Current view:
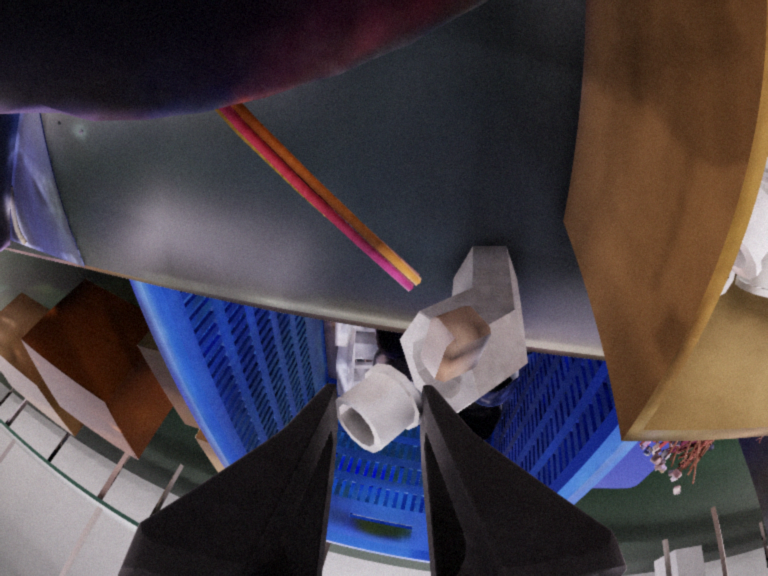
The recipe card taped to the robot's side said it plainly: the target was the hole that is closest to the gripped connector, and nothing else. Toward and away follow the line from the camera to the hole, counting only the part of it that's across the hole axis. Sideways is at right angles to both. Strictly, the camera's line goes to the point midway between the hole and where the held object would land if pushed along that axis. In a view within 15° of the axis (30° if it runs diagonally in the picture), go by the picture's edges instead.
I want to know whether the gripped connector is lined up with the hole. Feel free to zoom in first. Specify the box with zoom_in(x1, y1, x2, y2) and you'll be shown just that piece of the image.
zoom_in(280, 260, 490, 470)
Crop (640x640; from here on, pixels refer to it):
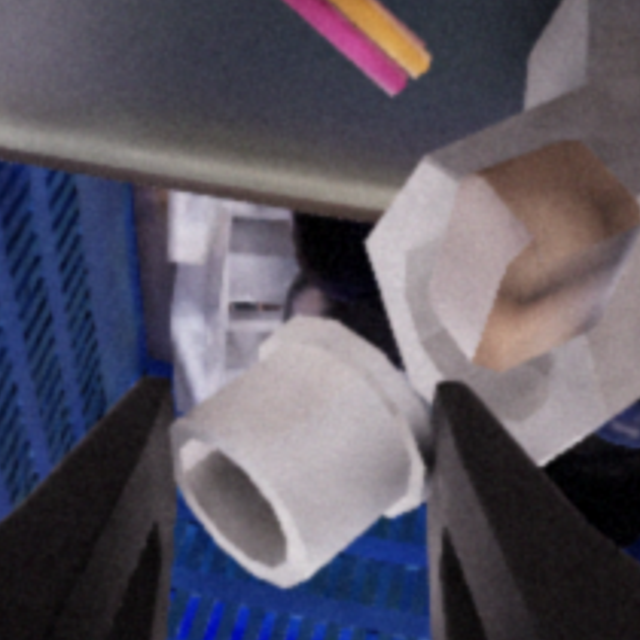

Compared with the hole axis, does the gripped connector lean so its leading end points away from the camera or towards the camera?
away

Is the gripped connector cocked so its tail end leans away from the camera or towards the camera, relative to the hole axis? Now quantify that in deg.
towards, 4°

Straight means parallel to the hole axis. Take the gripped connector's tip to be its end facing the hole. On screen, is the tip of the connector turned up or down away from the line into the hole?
up

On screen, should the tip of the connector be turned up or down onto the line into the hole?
down

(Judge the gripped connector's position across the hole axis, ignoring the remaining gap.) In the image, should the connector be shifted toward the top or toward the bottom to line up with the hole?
Toward the top

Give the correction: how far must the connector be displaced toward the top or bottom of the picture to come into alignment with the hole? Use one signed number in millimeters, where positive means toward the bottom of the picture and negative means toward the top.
-2.0 mm
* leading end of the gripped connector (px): [353, 412]
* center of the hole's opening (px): [473, 325]
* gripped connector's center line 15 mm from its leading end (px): [249, 492]
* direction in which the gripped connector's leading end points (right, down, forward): [0.70, -0.38, 0.61]
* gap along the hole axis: 18.3 mm
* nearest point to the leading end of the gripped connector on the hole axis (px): [345, 395]
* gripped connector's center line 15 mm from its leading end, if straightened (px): [233, 475]
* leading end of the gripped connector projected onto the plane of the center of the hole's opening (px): [481, 340]
